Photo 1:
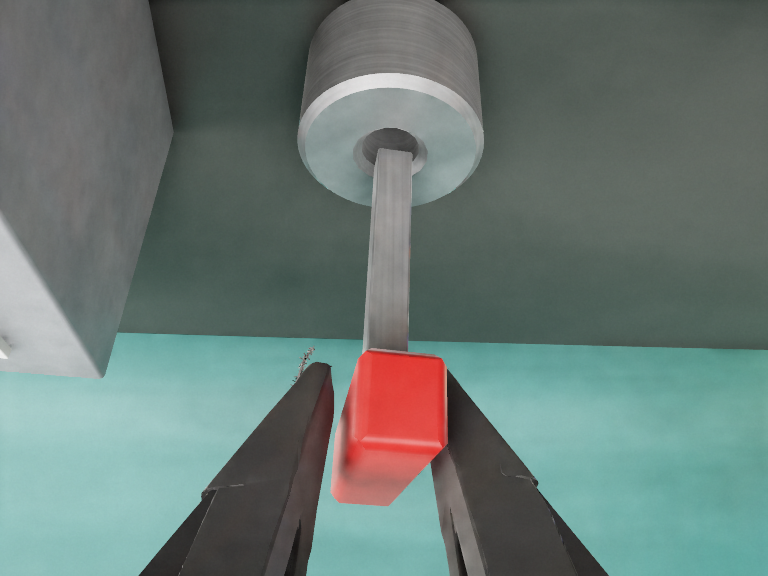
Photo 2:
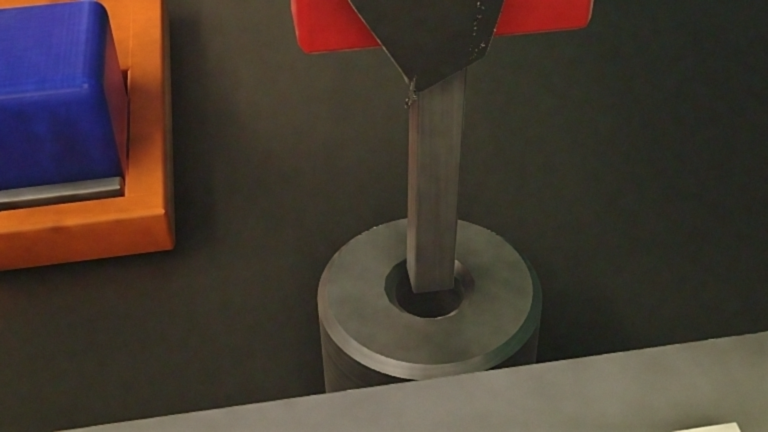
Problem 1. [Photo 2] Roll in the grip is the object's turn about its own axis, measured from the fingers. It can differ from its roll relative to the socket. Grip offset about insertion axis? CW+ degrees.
+8.7°
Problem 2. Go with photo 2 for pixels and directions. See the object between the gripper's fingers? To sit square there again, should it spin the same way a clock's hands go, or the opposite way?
It should spin the opposite way to a clock's hands, by 8.7°.
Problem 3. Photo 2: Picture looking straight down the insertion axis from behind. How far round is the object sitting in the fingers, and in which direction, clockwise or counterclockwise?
8.7° clockwise
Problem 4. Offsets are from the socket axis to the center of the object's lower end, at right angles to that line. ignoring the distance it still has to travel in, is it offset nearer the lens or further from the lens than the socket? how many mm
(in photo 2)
further from the lens, 1 mm
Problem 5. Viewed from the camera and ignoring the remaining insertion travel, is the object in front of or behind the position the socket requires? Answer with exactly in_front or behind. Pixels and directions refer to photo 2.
behind
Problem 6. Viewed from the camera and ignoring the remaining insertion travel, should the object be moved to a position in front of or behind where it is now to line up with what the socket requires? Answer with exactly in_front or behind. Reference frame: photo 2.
in_front
